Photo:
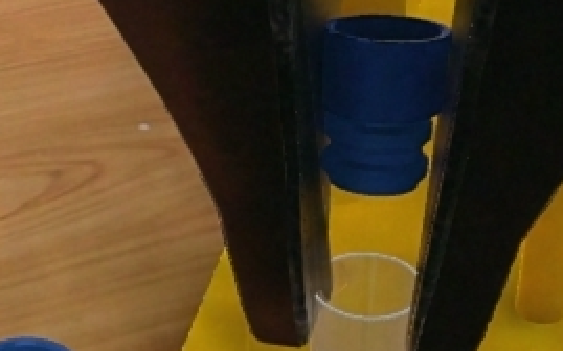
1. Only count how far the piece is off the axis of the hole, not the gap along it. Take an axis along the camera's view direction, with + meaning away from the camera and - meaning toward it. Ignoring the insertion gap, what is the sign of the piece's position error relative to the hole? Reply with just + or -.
+
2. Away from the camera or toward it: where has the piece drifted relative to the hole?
Away from it
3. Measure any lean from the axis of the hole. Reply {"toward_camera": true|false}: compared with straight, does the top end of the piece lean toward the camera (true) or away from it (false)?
{"toward_camera": false}
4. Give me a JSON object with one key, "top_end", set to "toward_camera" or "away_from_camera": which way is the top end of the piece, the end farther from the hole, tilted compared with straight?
{"top_end": "away_from_camera"}
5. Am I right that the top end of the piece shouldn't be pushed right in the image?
Yes
